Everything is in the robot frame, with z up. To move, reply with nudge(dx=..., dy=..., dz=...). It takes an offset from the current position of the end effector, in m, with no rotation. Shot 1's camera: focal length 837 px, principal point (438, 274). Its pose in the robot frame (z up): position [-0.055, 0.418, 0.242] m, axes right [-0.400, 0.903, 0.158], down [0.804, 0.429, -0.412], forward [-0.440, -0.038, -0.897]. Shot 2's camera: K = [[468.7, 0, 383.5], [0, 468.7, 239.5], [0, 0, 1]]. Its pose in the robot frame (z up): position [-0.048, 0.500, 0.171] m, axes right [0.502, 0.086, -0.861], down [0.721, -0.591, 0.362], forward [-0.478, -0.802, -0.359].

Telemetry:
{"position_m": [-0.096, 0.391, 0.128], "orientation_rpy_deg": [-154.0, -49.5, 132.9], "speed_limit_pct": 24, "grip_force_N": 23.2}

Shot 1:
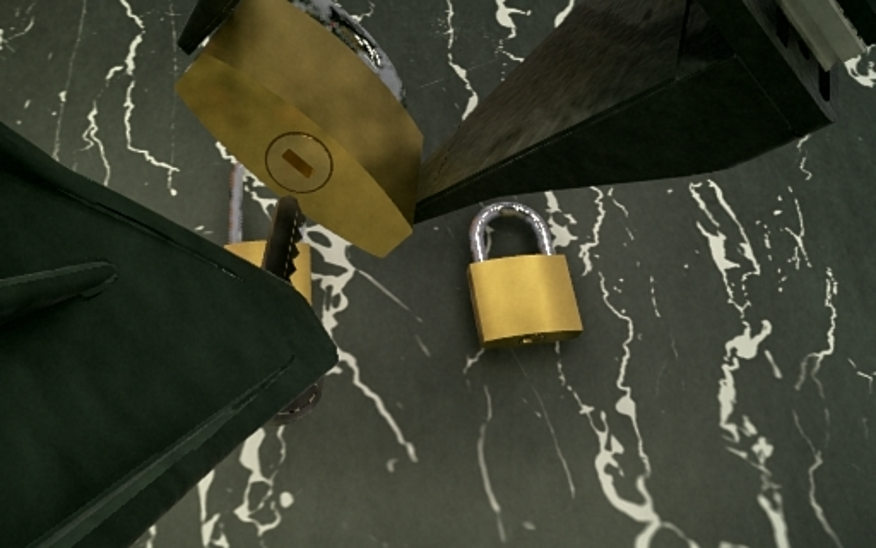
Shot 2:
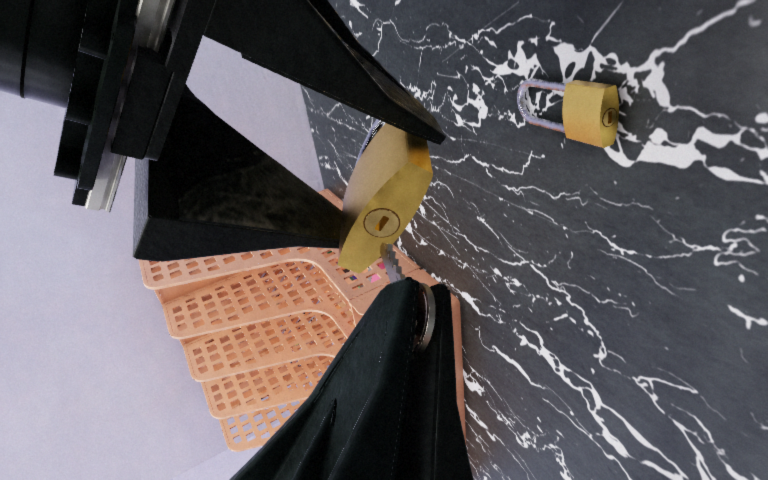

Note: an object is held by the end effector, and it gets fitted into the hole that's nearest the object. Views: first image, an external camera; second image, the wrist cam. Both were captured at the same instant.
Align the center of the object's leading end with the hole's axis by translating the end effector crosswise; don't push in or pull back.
nudge(dx=0.000, dy=0.000, dz=0.000)
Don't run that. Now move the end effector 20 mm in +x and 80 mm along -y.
nudge(dx=0.020, dy=-0.080, dz=0.000)
